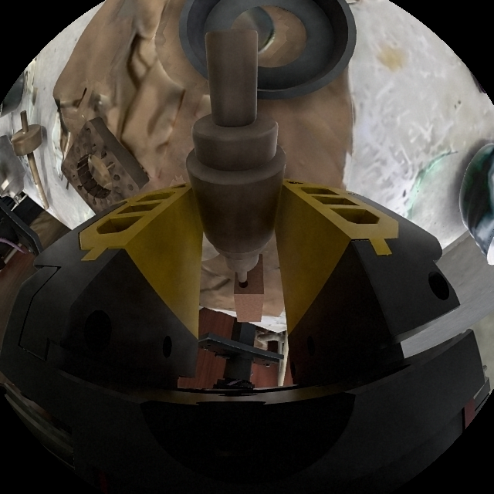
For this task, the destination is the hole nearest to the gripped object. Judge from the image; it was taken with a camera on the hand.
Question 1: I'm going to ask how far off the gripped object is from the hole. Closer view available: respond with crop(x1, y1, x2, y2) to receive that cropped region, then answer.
crop(190, 210, 290, 310)
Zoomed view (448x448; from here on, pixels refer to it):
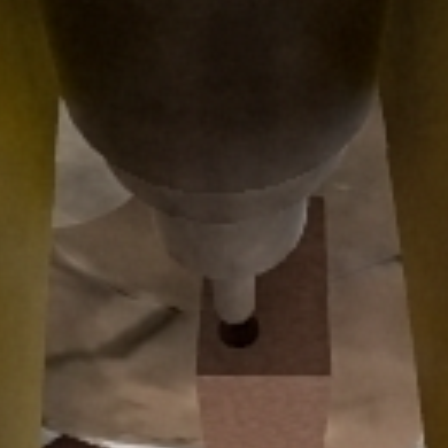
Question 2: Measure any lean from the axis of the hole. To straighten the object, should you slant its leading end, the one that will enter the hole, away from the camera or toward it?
toward
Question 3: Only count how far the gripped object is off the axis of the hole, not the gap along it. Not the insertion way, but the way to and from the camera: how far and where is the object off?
2 mm too far from the camera
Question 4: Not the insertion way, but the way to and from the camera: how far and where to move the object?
2 mm closer to the camera
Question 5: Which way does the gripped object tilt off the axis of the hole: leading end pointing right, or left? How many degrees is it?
0 degrees
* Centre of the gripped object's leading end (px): [234, 305]
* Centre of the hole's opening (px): [238, 329]
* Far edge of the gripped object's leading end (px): [233, 287]
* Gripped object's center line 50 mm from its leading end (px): [225, 140]
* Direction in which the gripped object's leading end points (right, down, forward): [0.00, 0.55, 0.84]
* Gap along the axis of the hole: 5 mm
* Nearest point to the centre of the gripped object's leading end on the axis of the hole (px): [237, 312]
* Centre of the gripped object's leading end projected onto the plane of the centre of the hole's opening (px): [235, 322]
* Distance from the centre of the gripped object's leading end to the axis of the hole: 2 mm
